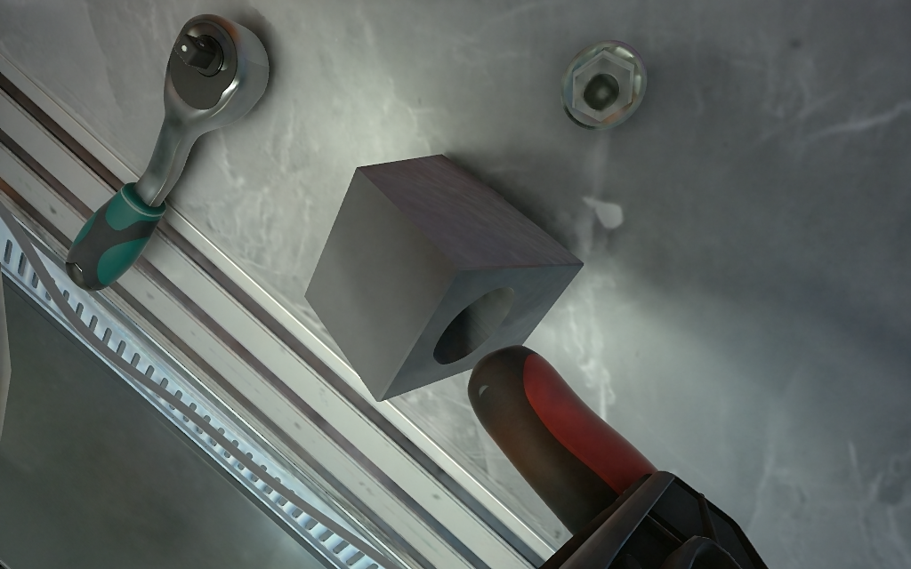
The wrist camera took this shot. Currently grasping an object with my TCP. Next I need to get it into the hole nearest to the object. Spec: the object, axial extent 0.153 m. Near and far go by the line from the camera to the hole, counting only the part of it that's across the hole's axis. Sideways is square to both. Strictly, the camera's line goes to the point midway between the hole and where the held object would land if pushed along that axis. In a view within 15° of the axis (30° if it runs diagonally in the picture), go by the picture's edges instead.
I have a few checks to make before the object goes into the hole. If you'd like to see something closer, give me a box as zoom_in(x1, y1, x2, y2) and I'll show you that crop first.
zoom_in(290, 219, 640, 569)
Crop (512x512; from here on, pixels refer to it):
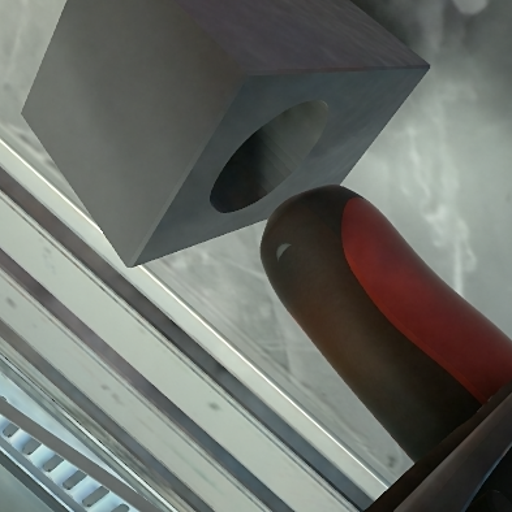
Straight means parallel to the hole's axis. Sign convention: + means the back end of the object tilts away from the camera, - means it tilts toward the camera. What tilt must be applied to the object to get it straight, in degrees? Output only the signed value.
-2
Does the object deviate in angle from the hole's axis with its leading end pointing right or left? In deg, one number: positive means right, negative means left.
0
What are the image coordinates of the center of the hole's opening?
(271, 158)
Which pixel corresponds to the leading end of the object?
(286, 207)
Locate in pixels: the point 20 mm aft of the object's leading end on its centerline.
(380, 311)
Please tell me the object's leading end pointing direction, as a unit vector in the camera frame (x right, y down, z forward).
[-0.63, -0.65, 0.43]
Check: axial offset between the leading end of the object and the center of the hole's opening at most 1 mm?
No
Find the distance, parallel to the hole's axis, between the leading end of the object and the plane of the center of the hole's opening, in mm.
7.6 mm
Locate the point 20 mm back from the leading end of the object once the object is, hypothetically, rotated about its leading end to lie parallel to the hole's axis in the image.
(379, 310)
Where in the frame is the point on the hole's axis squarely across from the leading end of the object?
(303, 192)
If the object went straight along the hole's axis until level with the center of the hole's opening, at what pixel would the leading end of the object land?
(255, 173)
